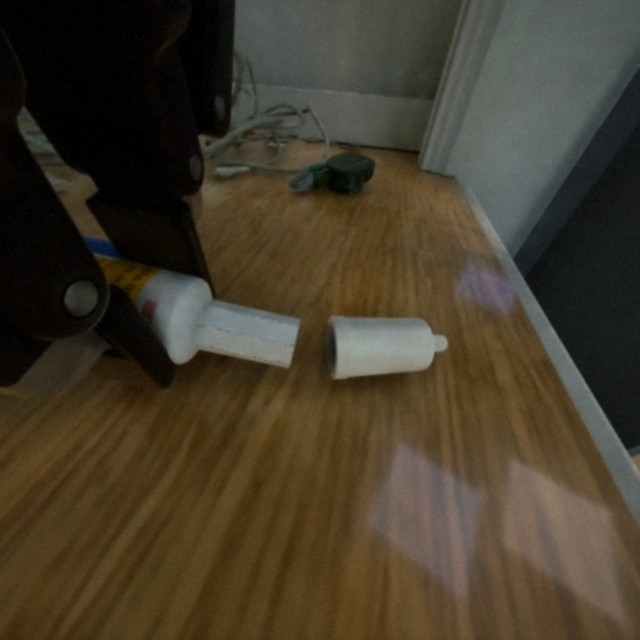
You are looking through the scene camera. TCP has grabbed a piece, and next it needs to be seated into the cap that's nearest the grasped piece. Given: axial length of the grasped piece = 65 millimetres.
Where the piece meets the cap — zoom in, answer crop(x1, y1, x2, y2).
crop(100, 180, 420, 500)
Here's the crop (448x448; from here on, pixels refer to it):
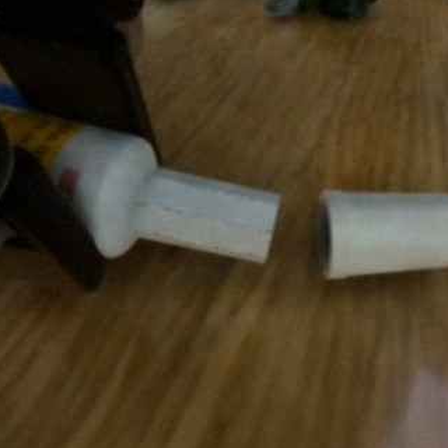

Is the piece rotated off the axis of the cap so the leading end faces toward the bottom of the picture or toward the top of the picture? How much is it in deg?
Down, 14°

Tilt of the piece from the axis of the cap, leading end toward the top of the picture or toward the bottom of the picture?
Down

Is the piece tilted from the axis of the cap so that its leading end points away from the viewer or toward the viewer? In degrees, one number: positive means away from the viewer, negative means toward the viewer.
0
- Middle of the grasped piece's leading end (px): (272, 229)
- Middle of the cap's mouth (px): (323, 234)
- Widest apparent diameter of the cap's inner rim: 74 px
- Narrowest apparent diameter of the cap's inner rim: 12 px
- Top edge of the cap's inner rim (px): (322, 197)
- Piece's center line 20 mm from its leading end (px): (179, 208)
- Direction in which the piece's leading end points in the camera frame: [0.97, 0.22, 0.08]
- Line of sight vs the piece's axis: 90°
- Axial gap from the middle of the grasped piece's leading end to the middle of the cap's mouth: 11.3 mm
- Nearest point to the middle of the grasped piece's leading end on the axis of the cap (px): (272, 236)
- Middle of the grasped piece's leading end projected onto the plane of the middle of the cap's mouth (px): (325, 227)
